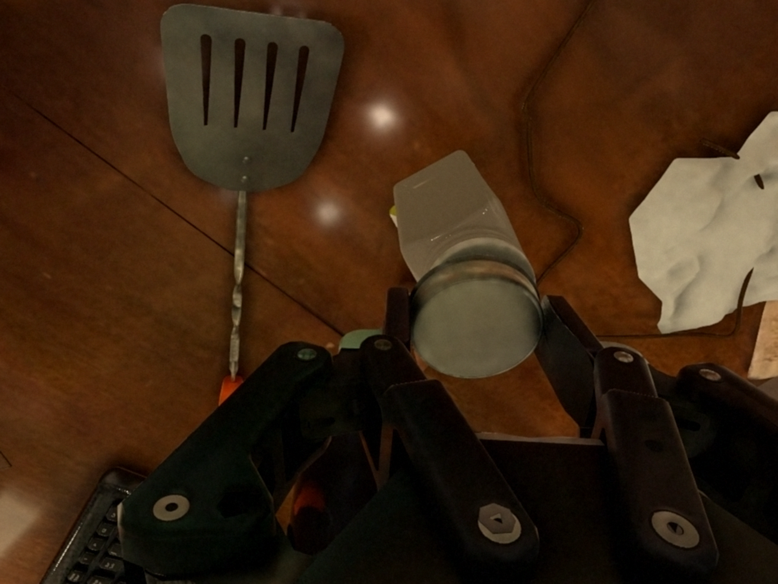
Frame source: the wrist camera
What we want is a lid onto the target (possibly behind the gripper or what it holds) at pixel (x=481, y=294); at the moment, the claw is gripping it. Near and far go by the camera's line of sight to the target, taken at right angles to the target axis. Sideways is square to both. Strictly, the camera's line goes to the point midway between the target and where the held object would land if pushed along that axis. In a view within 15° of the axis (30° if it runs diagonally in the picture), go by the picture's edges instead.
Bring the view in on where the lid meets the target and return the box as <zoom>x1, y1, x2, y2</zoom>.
<zoom>360, 210, 580, 430</zoom>
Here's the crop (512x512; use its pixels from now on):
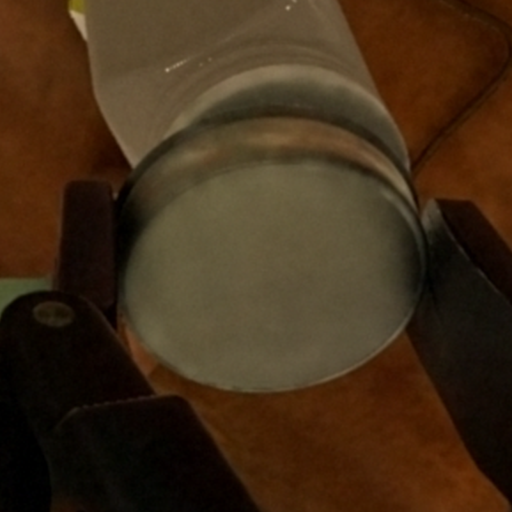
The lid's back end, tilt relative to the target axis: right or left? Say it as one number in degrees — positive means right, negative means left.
-6.3
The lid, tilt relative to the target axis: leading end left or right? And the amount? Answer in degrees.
right, 6.3°
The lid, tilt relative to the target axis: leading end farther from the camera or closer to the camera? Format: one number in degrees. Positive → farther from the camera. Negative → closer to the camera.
-5.1
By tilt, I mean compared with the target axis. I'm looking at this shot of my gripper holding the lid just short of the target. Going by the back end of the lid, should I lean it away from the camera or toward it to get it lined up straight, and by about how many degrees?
Toward the camera, 5.1°
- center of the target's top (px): (282, 197)
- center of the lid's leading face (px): (261, 234)
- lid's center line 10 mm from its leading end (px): (270, 279)
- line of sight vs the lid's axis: 38.8°
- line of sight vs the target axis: 31.8°
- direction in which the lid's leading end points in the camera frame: [0.02, -0.59, 0.81]
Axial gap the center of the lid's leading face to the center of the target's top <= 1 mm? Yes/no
no
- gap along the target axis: 8.2 mm
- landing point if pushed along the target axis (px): (251, 206)
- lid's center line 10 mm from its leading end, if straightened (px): (275, 271)
